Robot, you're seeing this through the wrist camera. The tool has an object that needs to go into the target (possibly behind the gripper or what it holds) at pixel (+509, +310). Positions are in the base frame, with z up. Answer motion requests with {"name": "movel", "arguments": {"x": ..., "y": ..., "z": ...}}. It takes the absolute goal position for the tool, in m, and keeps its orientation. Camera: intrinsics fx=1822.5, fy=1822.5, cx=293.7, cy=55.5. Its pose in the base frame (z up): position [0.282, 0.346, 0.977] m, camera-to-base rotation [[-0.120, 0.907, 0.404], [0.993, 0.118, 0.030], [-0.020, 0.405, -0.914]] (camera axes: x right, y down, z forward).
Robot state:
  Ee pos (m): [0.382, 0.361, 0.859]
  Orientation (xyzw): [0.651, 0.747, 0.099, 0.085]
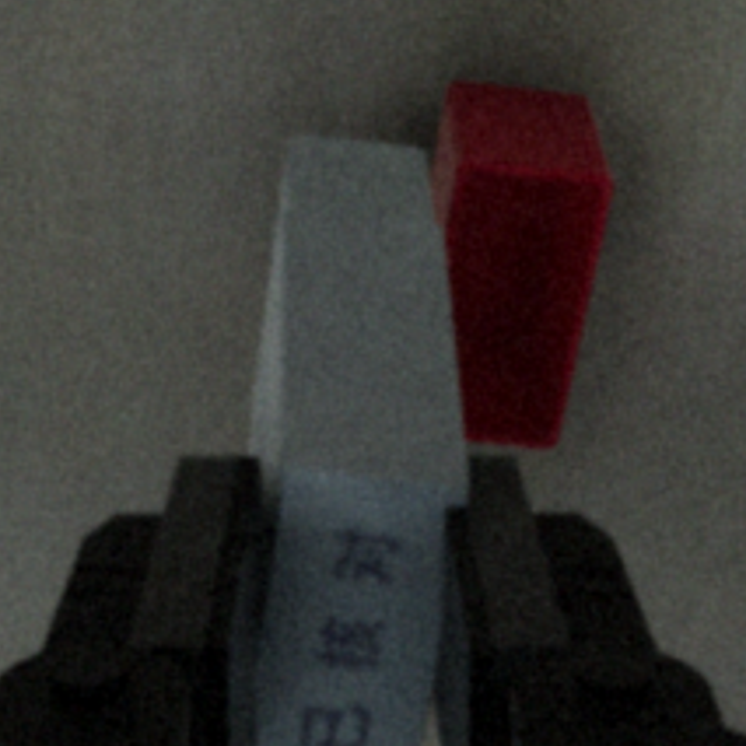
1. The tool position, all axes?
[0.382, 0.361, 0.859]

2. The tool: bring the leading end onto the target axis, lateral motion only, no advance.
{"name": "movel", "arguments": {"x": 0.385, "y": 0.381, "z": 0.859}}

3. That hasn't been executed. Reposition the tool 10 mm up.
{"name": "movel", "arguments": {"x": 0.382, "y": 0.361, "z": 0.869}}
